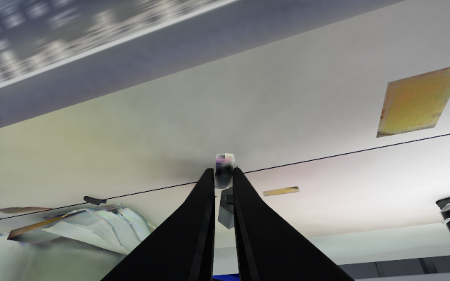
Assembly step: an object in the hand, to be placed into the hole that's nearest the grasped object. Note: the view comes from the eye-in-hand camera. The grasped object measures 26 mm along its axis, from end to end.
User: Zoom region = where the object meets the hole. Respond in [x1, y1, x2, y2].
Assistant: [180, 130, 280, 230]
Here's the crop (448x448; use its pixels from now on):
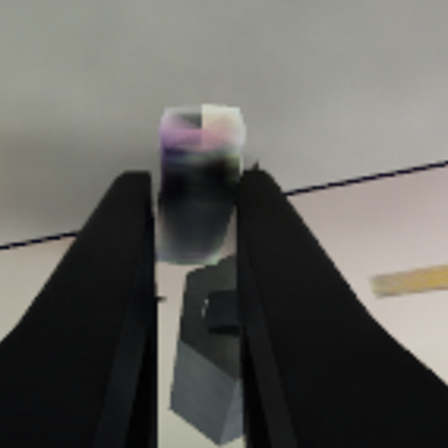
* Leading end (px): (187, 245)
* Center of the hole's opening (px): (242, 312)
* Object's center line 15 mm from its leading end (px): (195, 183)
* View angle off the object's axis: 23°
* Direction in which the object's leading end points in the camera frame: [-0.06, 0.54, 0.84]
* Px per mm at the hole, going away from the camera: 8.8
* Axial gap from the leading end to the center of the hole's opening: 5.8 mm
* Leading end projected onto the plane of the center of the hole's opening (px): (184, 267)
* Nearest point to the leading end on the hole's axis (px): (247, 292)
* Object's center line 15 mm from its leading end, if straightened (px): (195, 180)

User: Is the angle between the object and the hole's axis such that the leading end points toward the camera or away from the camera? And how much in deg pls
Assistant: 1° away

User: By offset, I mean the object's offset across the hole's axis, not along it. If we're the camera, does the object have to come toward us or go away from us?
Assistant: toward us

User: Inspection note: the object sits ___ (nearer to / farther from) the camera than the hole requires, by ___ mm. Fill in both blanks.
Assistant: Farther from, 3.9 mm
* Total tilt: 1°
